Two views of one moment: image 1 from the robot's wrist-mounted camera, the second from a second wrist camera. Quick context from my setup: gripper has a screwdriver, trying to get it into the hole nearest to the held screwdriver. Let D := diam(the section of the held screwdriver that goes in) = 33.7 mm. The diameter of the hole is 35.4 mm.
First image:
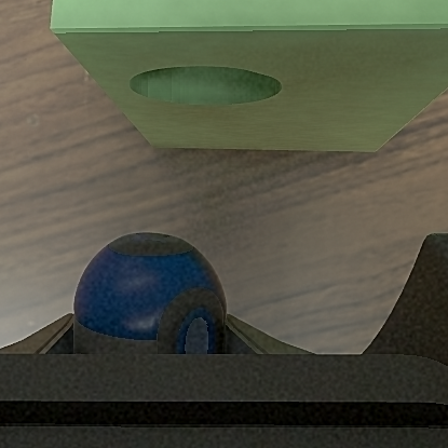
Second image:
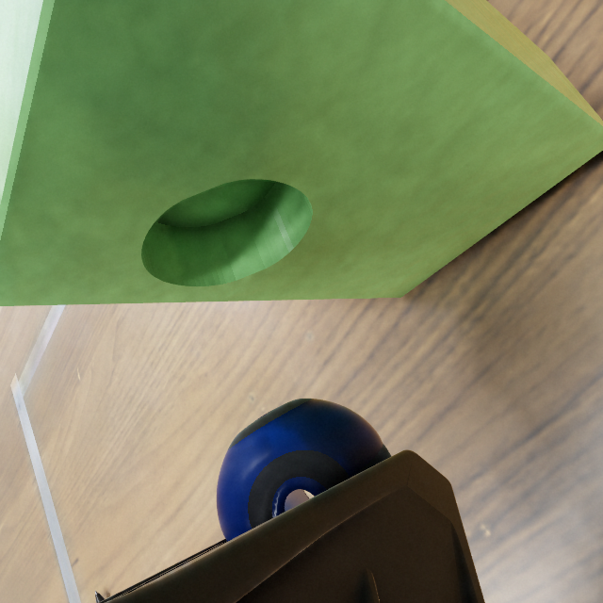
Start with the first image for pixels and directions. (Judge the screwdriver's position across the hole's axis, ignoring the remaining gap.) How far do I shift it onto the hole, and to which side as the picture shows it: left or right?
11 mm to the right

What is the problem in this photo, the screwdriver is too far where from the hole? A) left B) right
A

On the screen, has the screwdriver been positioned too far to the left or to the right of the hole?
It has been positioned too far to the left.

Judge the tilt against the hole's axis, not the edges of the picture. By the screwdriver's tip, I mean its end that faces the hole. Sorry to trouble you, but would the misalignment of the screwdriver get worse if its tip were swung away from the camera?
No

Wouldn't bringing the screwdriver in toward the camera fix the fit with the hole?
Yes

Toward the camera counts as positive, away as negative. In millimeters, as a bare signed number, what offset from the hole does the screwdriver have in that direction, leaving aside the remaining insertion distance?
-4
